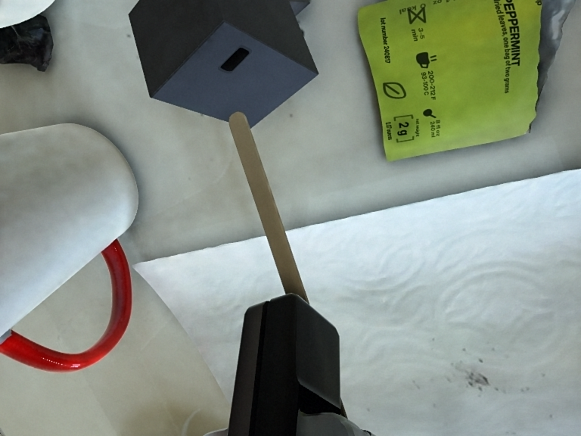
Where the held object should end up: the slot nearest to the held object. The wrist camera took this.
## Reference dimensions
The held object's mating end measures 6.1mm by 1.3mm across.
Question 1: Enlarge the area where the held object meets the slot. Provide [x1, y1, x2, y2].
[110, 0, 340, 230]
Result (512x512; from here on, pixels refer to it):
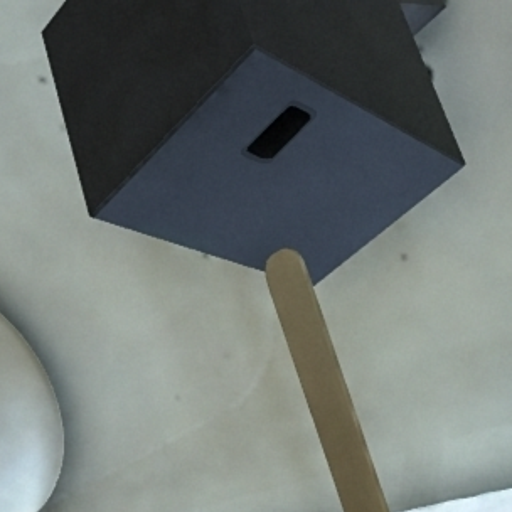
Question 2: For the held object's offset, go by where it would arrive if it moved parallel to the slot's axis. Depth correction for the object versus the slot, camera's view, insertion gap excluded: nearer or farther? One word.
farther
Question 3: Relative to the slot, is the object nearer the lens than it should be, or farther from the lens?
Nearer
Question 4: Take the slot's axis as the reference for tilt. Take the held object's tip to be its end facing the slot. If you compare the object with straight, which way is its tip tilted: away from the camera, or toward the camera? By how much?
Toward the camera, 11 degrees
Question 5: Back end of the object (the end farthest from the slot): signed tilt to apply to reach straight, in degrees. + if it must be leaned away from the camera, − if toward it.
-11°
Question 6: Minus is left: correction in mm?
5 mm
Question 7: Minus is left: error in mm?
-5 mm
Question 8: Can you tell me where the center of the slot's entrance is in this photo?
(279, 133)
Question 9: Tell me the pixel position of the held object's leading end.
(278, 253)
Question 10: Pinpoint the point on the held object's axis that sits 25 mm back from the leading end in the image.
(341, 442)
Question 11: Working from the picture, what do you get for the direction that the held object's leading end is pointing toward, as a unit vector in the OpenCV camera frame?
[-0.32, -0.94, 0.12]
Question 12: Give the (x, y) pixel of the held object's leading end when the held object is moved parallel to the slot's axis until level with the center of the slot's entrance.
(240, 136)
